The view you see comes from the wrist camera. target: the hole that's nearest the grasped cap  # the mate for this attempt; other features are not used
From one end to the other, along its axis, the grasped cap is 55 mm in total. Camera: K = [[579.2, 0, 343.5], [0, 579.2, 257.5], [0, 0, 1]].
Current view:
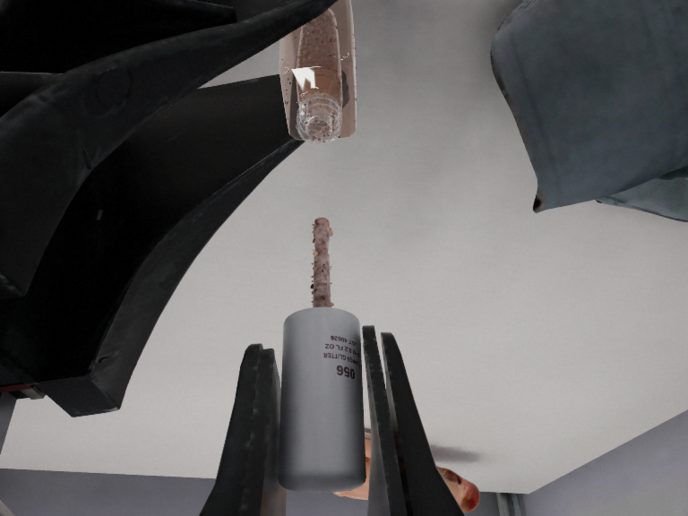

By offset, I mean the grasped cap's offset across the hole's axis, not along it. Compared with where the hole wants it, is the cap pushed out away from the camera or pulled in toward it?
Pulled in
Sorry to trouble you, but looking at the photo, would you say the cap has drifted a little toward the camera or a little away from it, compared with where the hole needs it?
toward
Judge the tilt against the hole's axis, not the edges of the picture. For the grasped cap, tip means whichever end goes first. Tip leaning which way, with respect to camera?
Toward the camera.
